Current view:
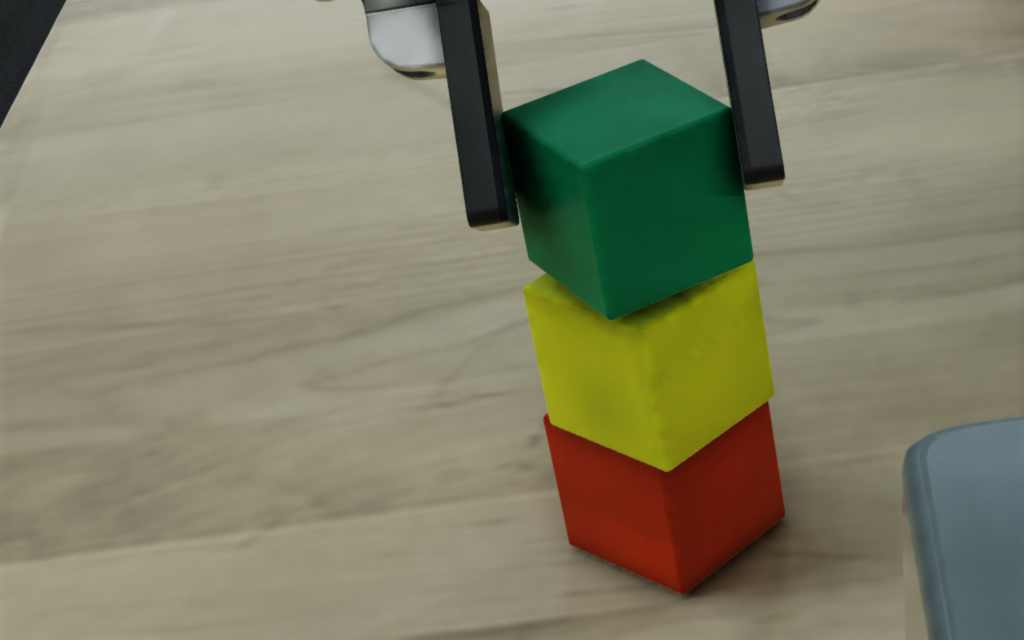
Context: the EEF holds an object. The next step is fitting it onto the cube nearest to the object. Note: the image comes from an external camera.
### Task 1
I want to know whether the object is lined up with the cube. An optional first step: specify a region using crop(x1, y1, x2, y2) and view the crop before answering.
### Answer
crop(420, 0, 910, 490)
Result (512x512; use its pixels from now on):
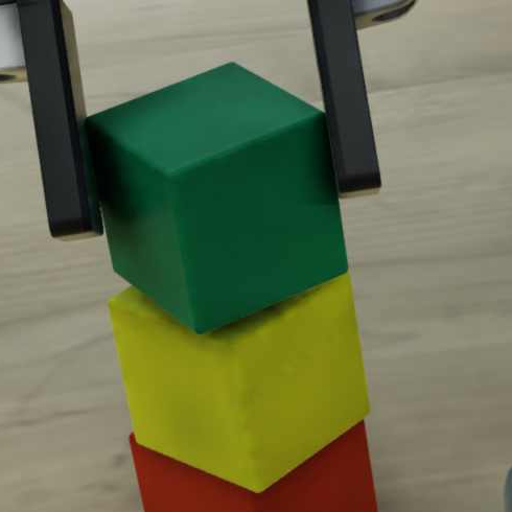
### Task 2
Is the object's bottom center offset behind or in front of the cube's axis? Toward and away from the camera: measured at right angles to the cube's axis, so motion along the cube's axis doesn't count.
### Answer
in front
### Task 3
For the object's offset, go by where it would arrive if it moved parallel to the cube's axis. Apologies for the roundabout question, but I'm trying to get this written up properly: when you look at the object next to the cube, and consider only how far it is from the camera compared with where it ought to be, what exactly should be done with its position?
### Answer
Move it farther from the camera
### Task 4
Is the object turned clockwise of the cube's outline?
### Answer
Yes.
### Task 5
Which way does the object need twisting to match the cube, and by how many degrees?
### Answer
Counterclockwise, 16°
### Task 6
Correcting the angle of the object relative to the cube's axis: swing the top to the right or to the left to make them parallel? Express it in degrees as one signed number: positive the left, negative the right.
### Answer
0
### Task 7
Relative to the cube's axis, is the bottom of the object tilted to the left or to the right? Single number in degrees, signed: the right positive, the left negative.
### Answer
0
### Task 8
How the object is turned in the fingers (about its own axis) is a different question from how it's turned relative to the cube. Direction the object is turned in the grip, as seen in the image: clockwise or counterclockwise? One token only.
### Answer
counterclockwise
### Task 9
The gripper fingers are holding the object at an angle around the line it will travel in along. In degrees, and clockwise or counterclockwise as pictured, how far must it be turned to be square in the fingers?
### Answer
28 degrees, clockwise
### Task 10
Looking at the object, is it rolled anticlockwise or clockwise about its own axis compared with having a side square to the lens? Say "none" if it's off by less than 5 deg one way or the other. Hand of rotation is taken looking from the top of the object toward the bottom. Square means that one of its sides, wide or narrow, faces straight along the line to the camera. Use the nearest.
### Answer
anticlockwise
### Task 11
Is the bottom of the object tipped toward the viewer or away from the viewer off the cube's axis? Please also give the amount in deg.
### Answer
0 deg
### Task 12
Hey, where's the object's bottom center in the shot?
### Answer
(229, 273)
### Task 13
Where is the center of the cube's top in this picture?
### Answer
(226, 282)
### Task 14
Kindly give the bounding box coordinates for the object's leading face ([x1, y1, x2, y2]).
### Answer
[112, 213, 351, 338]
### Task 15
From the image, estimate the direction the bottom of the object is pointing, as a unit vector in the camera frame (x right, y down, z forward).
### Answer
[0.18, 0.86, 0.49]
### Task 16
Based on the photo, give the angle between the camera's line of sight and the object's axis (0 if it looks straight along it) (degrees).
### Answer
62 deg
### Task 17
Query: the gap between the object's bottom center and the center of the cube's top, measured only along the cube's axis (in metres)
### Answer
0.0026 m
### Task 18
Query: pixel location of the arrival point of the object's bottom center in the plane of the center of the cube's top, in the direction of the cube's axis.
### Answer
(232, 286)
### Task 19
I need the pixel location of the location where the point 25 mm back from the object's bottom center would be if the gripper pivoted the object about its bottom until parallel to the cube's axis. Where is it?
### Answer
(205, 138)
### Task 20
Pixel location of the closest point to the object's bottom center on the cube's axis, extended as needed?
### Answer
(224, 269)
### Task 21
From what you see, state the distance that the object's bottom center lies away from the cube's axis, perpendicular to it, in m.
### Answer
0.0017 m
